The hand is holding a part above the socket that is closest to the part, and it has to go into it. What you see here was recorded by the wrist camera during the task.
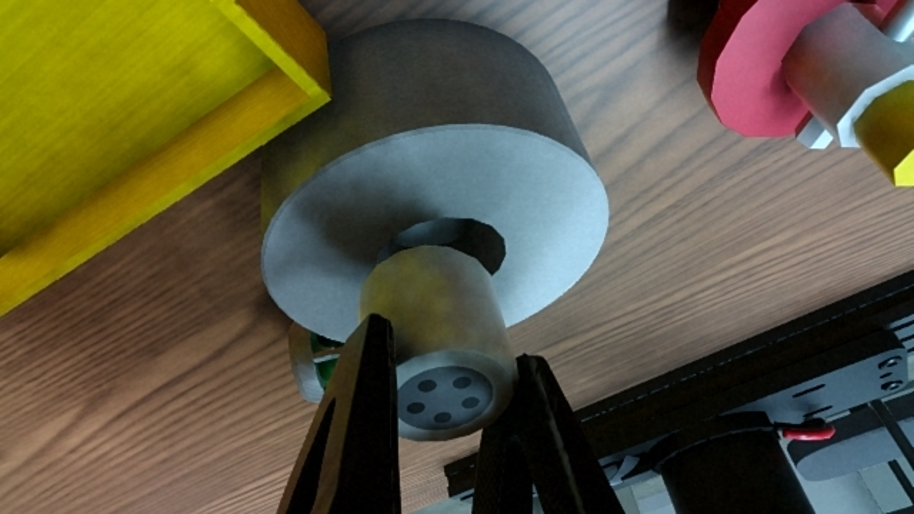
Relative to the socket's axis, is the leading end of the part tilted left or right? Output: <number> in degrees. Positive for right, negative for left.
1
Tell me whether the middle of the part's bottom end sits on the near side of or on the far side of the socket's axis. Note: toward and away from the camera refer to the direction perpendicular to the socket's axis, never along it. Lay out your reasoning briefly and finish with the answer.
Leading end at [425, 293], socket at [441, 262]
Gap along the axis ≈ 11.0 mm
Pushed straight in, it lands at [418, 255]
Its miss has a component of 11.5 px to the near side
Scale that way ≈ 2.51 px/mm
Offset = 11.5 / 2.51 = 4.6 mm
=> near side
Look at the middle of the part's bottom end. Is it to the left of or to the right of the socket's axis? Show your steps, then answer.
Leading end at [425, 293], socket at [441, 262]
Gap along the axis ≈ 11.0 mm
Pushed straight in, it lands at [418, 255]
Its miss has a component of 21.5 px left
Scale that way ≈ 4.17 px/mm
Offset = 21.5 / 4.17 = 5.2 mm
=> left
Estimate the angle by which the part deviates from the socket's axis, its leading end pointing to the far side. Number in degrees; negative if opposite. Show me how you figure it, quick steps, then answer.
If it were straight, the part would be seen about 56° from end-on
It's seen about 43° from end-on
Its rear end leans 56 - 43 = 13° to the near side, so its leading end points to the far side
=> 13
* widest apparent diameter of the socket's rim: 133 px
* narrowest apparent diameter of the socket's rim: 79 px
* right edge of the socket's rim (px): [506, 248]
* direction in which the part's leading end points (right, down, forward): [-0.15, -0.63, 0.77]
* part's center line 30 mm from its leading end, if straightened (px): [449, 417]
